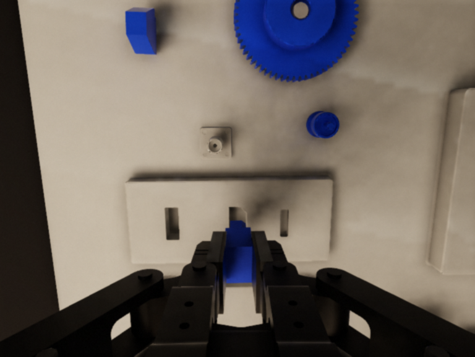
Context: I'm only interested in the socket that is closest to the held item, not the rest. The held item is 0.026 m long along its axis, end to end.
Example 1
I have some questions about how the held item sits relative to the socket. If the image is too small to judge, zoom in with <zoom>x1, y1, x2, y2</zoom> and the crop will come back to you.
<zoom>180, 180, 280, 280</zoom>
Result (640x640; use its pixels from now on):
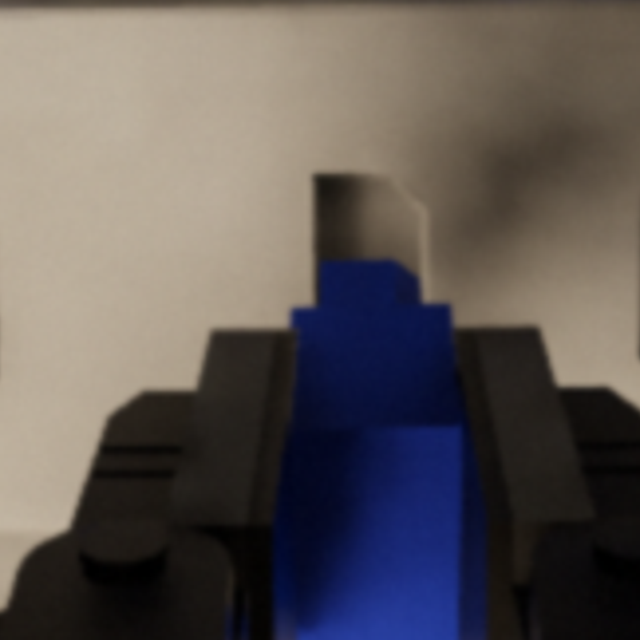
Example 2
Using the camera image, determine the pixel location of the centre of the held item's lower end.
[373, 343]
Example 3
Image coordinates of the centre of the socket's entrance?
[371, 273]
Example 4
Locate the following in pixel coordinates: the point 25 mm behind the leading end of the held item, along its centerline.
[376, 538]
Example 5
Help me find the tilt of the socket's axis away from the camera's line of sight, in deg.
19.7°
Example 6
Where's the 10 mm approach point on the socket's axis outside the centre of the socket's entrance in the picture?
[373, 313]
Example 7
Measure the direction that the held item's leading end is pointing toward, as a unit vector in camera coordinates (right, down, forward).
[-0.01, -0.42, 0.91]
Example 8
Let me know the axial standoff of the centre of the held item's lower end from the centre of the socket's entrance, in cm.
1.2 cm
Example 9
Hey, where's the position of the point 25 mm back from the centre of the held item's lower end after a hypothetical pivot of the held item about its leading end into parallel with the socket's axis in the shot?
[381, 472]
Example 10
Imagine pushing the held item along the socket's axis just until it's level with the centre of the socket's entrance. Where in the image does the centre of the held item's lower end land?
[369, 293]
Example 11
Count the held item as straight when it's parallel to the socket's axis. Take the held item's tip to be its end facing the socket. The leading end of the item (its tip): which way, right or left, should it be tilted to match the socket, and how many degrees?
Left, 1.6°
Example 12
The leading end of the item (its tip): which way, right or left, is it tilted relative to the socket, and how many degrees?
Right, 1.6°
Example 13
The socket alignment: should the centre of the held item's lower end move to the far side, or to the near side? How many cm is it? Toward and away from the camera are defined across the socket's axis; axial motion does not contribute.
near side, 0.2 cm
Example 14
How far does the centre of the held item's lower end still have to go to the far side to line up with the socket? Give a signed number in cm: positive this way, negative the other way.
-0.2
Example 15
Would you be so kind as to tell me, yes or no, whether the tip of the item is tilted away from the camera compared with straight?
No
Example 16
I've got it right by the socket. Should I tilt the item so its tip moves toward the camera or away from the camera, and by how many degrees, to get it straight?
Tip away from the camera, 12.6°
